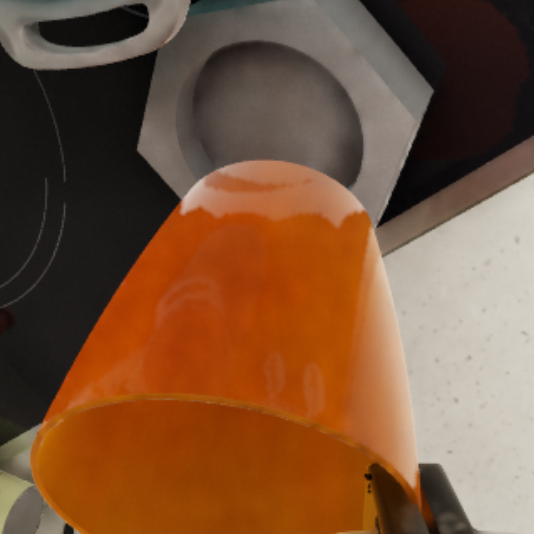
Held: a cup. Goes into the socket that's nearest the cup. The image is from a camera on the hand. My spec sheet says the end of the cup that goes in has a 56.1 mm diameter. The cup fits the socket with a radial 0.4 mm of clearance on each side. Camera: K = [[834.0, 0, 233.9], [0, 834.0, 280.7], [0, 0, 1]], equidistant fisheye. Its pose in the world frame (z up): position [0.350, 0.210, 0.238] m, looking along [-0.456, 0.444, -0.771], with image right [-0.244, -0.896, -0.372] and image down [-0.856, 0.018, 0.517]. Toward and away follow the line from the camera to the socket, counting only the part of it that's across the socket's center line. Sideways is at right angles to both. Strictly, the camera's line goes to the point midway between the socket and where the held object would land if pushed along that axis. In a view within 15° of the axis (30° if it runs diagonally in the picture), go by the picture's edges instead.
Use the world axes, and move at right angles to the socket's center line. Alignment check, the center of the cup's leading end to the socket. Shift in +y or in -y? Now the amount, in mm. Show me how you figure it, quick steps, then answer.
Move right ≈ -18.7 mm, along [-0.74, -0.67, 0.00]
Move away from the camera ≈ -2.0 mm, along [-0.67, 0.74, 0.00]
y: -18.7 × -0.67 + -2.0 × 0.74 = 11.0 mm
Answer: +y, 11.0 mm
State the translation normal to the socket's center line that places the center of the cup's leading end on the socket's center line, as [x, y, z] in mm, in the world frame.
[15.2, 11.1, 0.0]
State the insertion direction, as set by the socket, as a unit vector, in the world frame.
[0.00, 0.00, -1.00]
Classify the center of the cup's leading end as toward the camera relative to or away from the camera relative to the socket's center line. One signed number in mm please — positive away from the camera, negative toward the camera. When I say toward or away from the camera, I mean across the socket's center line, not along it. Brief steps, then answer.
Leading end at (275, 236), socket at (266, 136)
Gap along the axis ≈ 32.6 mm
Pushed straight in, it lands at (313, 182)
Its miss has a component of 6.0 px away from the camera
Scale that way ≈ 3.01 px/mm
Offset = 6.0 / 3.01 = 2.0 mm
Answer: 2.0
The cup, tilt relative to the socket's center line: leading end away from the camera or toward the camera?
toward
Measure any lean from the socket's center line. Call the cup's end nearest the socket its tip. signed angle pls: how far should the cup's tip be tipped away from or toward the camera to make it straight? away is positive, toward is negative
+5°
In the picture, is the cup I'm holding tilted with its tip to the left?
Yes
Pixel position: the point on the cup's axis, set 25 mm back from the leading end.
(261, 308)
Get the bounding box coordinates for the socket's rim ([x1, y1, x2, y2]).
[175, 41, 363, 224]
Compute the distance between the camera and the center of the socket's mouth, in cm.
23.9 cm
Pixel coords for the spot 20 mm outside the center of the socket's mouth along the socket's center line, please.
(240, 164)
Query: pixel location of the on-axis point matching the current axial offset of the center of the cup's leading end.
(222, 185)
